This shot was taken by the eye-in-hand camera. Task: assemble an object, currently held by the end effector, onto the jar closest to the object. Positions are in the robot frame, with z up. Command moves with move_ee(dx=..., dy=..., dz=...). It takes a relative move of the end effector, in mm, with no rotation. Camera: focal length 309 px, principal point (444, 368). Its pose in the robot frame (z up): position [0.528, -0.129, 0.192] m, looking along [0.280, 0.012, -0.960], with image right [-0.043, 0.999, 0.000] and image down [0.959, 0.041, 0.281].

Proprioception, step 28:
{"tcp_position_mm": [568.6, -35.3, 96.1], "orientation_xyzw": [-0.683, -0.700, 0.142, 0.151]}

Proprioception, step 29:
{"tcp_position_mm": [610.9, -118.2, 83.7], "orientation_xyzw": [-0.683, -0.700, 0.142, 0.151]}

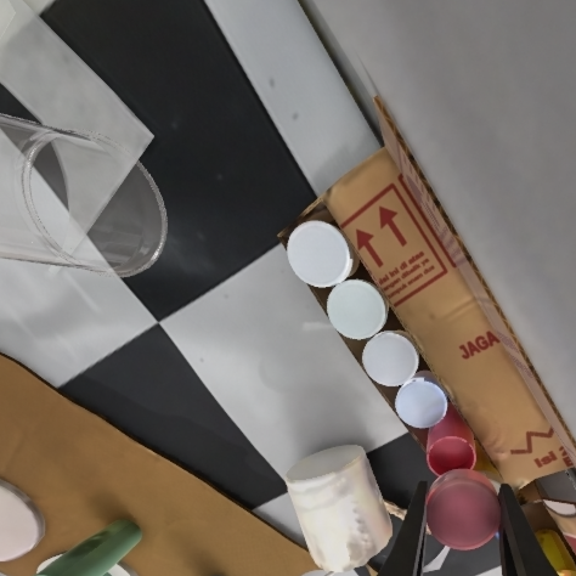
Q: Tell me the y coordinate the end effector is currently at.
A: -118.2
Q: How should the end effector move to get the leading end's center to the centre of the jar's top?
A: move_ee(dx=-3.3, dy=-4.3, dz=-28.2)
